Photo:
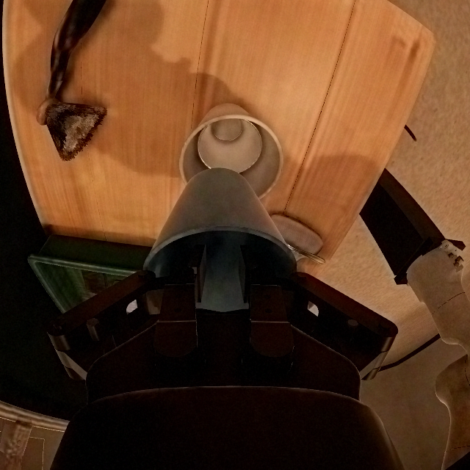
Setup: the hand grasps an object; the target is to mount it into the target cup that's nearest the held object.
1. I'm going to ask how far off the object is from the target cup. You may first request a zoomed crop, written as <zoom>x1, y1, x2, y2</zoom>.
<zoom>70, 30, 330, 290</zoom>
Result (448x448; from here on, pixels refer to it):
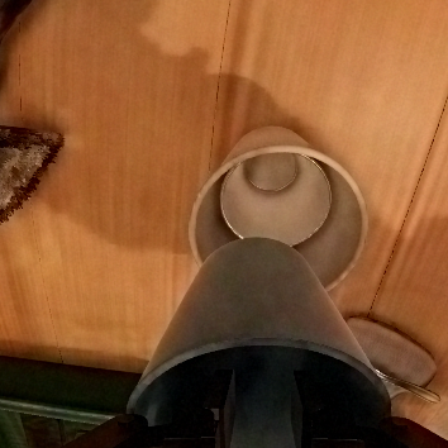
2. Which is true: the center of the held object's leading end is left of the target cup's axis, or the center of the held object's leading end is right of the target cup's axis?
left
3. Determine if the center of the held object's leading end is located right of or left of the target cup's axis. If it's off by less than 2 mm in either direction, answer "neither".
left
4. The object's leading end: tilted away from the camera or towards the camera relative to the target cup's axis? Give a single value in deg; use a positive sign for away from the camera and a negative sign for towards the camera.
-1
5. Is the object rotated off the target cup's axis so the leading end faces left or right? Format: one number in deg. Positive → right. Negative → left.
0
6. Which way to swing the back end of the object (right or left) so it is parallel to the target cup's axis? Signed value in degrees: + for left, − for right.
0
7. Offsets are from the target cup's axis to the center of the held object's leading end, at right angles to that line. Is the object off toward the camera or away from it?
away
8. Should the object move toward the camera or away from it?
toward
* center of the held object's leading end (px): (255, 285)
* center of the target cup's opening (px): (279, 235)
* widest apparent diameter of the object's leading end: 113 px
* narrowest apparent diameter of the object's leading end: 92 px
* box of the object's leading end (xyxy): [198, 235, 311, 327]
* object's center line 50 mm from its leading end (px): (257, 367)
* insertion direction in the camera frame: [-0.06, -0.70, 0.71]
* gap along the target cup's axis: 34 mm
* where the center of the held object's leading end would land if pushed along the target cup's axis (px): (254, 247)
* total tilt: 1 degree
